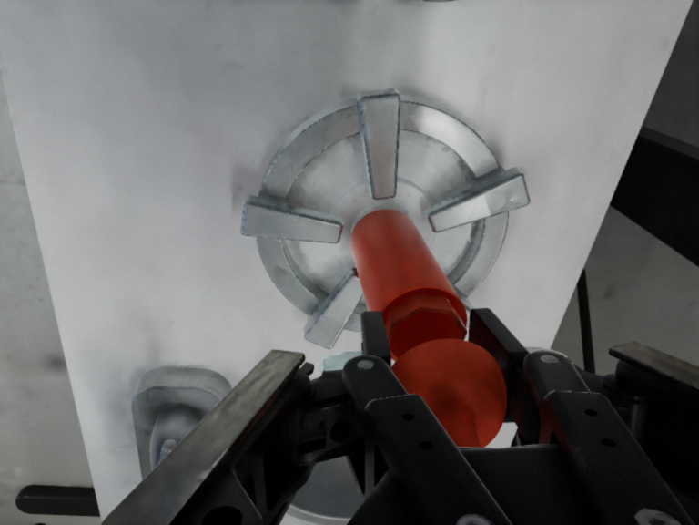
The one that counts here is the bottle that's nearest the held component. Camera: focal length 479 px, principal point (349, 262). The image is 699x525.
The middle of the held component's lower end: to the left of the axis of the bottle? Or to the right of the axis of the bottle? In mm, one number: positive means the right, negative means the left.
0
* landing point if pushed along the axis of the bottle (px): (421, 327)
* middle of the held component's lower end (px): (442, 390)
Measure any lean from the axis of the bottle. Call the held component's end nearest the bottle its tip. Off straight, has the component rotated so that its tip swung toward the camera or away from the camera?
Away from the camera
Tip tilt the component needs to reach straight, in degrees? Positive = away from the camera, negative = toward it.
-8°
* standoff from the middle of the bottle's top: 30 mm
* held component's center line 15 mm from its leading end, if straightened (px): (455, 431)
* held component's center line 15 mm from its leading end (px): (454, 426)
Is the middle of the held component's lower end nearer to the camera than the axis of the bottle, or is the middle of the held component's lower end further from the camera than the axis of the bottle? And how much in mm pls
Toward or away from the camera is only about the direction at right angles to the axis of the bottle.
6 mm nearer
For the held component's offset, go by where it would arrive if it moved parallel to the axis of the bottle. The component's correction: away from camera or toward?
Away from the camera.
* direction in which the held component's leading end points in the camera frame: [-0.03, -0.38, 0.92]
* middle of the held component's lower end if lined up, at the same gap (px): (447, 404)
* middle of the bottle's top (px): (426, 340)
